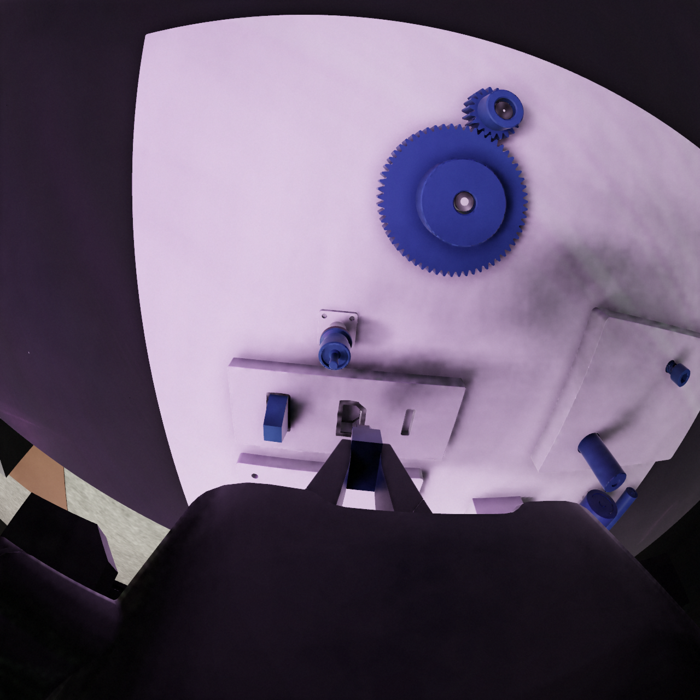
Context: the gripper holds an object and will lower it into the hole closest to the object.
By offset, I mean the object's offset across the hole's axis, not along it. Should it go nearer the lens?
No
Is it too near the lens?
Yes
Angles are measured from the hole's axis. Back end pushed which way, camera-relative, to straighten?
Away from the camera.
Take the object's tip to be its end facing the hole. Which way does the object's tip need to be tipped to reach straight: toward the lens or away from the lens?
Toward the lens, by 21°.
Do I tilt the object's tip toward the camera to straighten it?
Yes.
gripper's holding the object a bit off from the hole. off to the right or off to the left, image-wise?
to the right
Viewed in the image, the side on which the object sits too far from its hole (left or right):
Right
